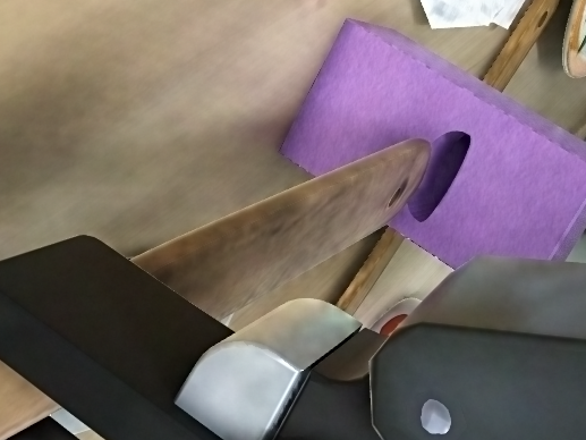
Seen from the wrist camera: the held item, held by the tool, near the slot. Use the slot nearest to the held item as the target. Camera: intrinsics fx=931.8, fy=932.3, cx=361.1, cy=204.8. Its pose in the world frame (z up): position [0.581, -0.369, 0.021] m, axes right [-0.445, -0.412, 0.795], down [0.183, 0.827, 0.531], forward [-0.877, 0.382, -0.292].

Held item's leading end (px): (405, 174)
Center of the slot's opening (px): (434, 173)
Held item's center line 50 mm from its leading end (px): (343, 204)
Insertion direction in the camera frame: [0.39, -0.08, 0.92]
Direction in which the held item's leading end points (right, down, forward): [0.34, -0.17, 0.92]
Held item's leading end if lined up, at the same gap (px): (432, 173)
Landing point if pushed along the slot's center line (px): (408, 174)
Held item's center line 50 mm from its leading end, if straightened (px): (332, 185)
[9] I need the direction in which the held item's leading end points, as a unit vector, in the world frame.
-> [-0.99, 0.07, -0.09]
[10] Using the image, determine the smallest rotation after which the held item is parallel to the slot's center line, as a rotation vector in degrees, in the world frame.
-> [1, 5, -3]
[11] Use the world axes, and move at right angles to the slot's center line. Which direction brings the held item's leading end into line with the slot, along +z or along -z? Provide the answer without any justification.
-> +z
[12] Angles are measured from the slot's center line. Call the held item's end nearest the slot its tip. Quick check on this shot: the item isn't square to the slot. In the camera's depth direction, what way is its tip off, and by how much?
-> Away from the camera, 2°
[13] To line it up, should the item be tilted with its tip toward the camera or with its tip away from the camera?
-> Tilt it 2° with its tip toward the camera.
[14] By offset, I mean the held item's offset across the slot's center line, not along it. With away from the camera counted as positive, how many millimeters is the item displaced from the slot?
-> 8.1 mm
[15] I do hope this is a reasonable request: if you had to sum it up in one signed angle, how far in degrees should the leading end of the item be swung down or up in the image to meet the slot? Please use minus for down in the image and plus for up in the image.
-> -5°
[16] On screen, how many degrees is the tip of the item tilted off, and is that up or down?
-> 5°, up
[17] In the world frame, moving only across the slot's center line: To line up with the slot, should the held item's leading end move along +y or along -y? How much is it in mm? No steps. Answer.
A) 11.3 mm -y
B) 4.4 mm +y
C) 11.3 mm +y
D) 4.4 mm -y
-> D
